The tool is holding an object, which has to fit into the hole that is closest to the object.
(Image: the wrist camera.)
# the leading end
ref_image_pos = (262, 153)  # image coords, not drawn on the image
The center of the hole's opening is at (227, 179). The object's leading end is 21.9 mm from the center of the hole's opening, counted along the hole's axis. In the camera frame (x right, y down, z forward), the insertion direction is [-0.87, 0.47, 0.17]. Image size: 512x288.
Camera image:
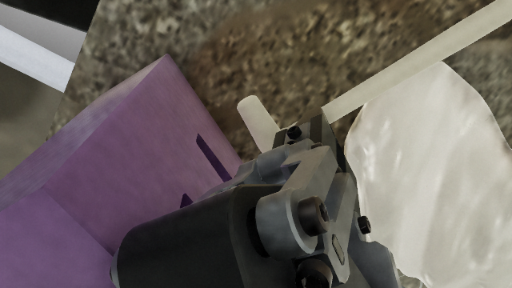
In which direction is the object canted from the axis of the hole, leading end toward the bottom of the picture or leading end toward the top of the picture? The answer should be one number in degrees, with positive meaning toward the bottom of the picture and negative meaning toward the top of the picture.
+2
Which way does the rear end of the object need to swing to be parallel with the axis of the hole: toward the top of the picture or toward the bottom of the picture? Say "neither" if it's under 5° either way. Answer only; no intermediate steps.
neither
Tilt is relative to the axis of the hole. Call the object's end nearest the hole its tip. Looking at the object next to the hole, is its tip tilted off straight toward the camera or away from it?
Its tip is tilted off toward the camera.
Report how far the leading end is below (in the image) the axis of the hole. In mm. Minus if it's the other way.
-3
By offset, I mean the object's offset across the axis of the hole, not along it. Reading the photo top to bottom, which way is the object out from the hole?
Toward the top
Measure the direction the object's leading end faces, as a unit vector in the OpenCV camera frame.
[-0.85, 0.51, 0.10]
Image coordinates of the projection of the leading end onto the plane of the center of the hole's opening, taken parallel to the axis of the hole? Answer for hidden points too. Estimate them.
(224, 174)
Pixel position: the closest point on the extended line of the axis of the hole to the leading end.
(265, 159)
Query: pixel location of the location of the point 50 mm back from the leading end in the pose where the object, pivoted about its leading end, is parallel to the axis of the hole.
(356, 103)
